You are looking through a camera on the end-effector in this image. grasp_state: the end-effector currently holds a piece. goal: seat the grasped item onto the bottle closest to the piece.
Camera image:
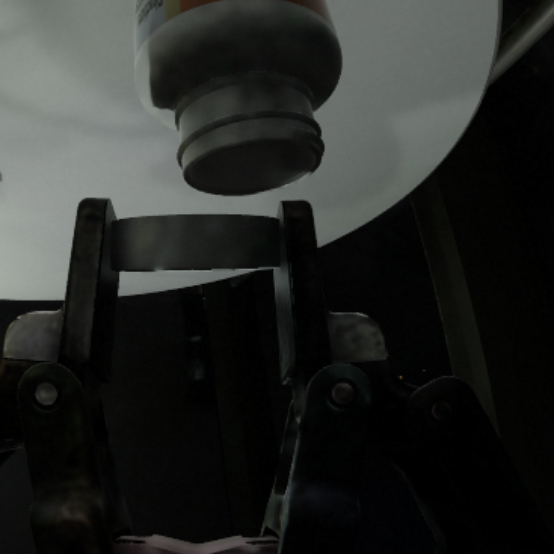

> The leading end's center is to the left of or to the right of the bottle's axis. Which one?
left
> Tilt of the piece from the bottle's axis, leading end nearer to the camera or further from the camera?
nearer
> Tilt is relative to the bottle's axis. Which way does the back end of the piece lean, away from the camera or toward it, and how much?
Away from the camera, 11.5 degrees.
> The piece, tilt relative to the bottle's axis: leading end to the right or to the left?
right
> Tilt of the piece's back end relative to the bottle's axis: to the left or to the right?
left
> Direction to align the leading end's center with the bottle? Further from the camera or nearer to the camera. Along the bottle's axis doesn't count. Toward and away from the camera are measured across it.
further
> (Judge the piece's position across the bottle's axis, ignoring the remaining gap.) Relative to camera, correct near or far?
Far
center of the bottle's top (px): (253, 171)
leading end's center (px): (195, 224)
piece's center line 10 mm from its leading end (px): (196, 266)
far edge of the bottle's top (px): (252, 195)
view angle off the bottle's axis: 67.2 degrees
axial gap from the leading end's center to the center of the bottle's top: 12.6 mm
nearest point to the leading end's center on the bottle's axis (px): (259, 218)
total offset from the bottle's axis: 15.3 mm
